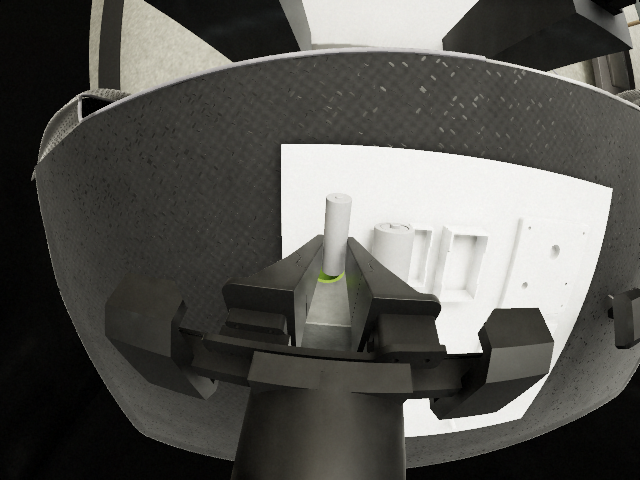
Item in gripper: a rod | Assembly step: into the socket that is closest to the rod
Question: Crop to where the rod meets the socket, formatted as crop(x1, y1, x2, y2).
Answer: crop(260, 200, 410, 350)
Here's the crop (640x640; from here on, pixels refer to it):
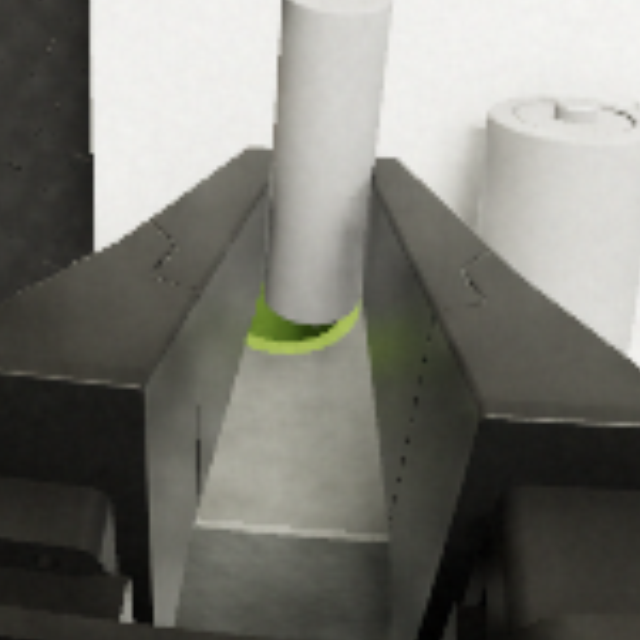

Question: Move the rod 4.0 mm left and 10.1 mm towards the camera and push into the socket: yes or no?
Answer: No. That move goes the wrong way. Tilt the rod's rear end 5° towards the camera, pivoting on its leading end. Shift the rod 4.0 mm left and 10.1 mm away from the camera. Then push it straight in.

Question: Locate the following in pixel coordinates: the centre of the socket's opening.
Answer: (284, 298)

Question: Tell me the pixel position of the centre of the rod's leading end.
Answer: (310, 297)

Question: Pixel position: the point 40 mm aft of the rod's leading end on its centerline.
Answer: (332, 58)

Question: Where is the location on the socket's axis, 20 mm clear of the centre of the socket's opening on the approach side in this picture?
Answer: (289, 202)

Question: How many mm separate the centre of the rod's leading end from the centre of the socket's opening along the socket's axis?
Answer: 10.0 mm

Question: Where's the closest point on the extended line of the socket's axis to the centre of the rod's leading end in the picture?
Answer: (287, 252)

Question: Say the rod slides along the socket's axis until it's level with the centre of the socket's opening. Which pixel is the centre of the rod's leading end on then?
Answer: (307, 344)

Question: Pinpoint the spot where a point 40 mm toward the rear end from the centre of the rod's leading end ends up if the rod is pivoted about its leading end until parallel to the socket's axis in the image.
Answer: (325, 71)
